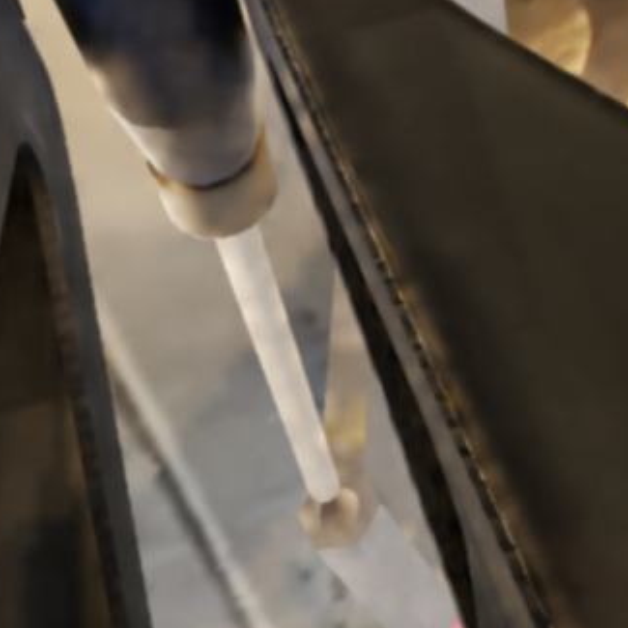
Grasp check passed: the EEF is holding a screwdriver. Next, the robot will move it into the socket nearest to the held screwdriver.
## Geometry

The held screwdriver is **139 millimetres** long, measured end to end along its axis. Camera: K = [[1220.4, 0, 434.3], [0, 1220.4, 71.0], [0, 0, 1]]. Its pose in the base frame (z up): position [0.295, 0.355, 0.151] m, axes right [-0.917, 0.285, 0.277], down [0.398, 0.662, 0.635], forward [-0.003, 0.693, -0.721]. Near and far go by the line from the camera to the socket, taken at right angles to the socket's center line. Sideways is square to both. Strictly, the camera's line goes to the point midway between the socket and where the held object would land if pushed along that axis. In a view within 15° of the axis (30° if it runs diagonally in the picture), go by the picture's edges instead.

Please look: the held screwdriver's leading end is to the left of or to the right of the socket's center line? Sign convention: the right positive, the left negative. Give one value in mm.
0.3
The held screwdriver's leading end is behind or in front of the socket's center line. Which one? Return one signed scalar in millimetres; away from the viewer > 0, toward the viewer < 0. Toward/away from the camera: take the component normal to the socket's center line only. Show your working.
Leading end at [324, 488], socket at [339, 509]
Gap along the axis ≈ 11.2 mm
Pushed straight in, it lands at [350, 520]
Its miss has a component of 15.6 px toward the viewer
Scale that way ≈ 5.86 px/mm
Offset = 15.6 / 5.86 = 2.7 mm
So: -2.7
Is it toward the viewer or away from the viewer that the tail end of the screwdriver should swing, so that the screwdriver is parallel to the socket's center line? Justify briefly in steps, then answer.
If it were straight, the screwdriver would be seen about 33° from end-on
It's seen about 22° from end-on
Its tail end leans 33 - 22 = 11° toward the viewer, so its leading end points away from the viewer
So: Away
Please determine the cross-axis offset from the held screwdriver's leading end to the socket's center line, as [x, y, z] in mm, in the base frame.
[1.3, 0.0, -2.3]
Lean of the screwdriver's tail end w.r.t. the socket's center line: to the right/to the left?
Right
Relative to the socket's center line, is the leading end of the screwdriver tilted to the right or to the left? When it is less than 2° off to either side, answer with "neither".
Left
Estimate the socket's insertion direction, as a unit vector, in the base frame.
[0.00, 1.00, 0.00]
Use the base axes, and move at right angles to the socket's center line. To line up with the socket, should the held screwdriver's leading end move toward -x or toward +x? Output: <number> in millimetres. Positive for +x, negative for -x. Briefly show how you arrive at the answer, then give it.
Move to the right ≈ -0.3 mm, along [-0.93, 0.00, -0.38]
Move away from the viewer ≈ 2.7 mm, along [0.38, 0.00, -0.93]
x: -0.3 × -0.93 + 2.7 × 0.38 = 1.3 mm
So: 1.3
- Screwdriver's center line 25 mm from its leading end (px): [298, 417]
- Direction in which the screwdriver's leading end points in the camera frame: [0.06, 0.62, 0.78]
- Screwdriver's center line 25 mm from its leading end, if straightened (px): [256, 405]
